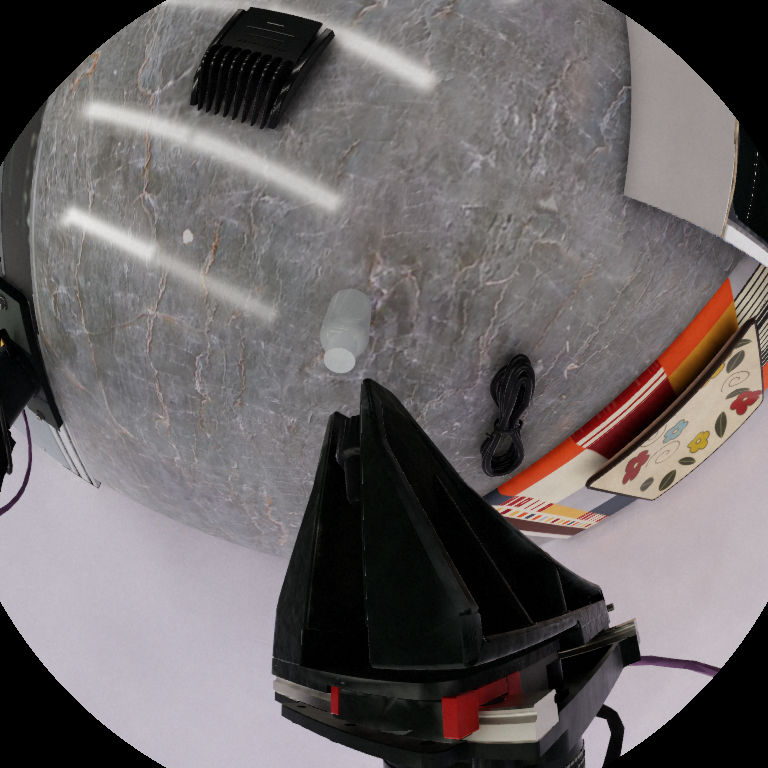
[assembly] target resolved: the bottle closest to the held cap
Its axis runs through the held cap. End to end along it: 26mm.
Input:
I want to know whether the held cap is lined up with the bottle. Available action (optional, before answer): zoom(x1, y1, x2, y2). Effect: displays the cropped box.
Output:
zoom(230, 260, 500, 530)
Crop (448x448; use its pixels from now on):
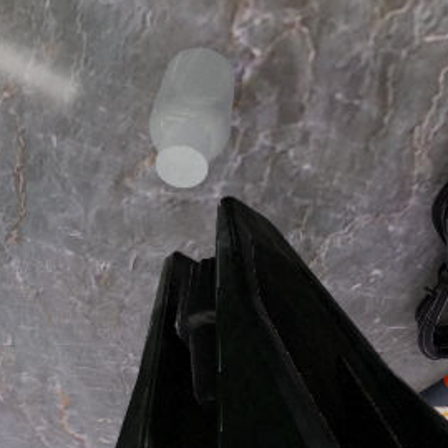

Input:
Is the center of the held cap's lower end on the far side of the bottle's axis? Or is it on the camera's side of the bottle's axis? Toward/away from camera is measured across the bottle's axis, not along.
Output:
far side

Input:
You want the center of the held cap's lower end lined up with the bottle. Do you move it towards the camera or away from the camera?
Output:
towards

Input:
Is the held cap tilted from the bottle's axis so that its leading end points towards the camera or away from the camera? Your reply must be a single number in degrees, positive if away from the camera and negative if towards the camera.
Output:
0

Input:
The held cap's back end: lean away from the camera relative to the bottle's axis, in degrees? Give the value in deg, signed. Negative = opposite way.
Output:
0

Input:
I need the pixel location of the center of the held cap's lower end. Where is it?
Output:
(221, 283)

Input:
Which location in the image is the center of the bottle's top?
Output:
(181, 167)

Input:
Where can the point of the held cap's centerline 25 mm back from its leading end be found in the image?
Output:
(214, 403)

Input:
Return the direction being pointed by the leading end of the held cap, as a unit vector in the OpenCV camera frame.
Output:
[0.00, -0.66, 0.75]

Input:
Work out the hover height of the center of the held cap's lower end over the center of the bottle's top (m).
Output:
0.0269 m

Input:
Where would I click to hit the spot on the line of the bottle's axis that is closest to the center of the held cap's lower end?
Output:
(164, 258)

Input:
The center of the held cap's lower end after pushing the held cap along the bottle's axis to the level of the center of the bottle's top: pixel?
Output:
(228, 191)
